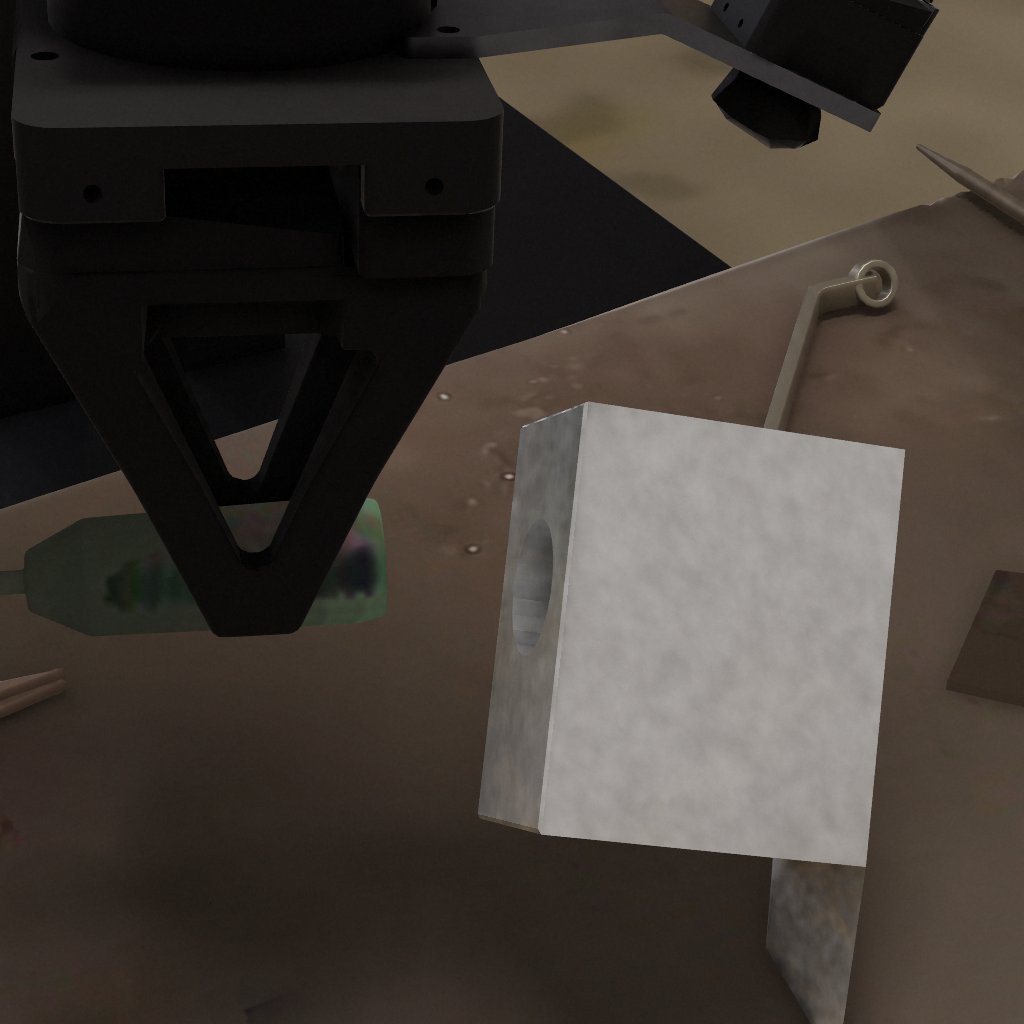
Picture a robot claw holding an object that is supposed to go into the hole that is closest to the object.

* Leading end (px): x=380, y=557
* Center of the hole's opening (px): x=532, y=586
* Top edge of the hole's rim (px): x=541, y=518
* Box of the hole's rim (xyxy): [512, 518, 553, 655]
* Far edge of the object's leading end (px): x=374, y=555
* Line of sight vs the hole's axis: 74.4°
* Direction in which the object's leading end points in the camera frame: [0.99, -0.06, 0.16]
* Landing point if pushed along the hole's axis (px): x=521, y=576
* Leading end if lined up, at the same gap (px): x=388, y=568
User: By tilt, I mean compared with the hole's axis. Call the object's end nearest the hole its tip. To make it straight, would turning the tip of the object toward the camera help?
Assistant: No
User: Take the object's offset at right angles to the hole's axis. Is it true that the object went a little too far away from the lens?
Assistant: Yes
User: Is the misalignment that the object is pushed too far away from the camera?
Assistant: Yes
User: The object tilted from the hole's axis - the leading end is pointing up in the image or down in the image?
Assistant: Up
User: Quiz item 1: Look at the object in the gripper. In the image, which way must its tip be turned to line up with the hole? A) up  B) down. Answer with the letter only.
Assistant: B
